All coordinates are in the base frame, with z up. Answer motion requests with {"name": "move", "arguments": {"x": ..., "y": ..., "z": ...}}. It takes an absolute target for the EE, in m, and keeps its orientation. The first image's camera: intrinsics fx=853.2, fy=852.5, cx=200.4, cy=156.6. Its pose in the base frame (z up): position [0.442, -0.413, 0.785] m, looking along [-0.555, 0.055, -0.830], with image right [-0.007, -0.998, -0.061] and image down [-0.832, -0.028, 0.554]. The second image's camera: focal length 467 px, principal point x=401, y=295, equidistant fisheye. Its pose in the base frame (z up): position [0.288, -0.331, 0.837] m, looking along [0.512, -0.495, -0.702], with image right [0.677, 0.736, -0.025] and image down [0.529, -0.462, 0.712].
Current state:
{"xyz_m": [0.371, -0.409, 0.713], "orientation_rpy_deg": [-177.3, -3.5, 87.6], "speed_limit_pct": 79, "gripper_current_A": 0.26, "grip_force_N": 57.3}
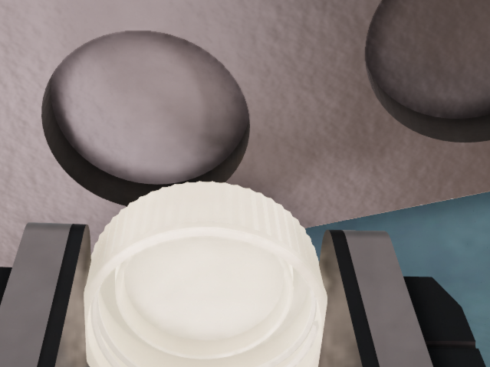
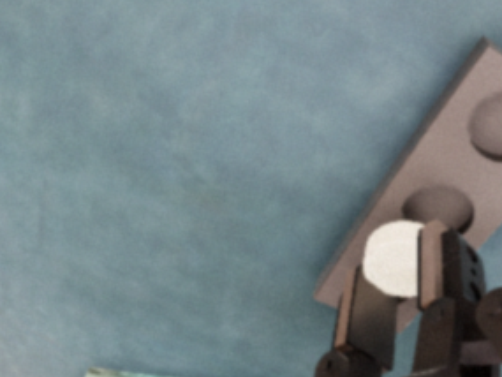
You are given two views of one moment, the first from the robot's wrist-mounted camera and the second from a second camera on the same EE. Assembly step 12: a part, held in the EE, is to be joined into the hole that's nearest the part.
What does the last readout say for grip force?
57.3 N

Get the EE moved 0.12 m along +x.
{"name": "move", "arguments": {"x": 0.491, "y": -0.409, "z": 0.713}}
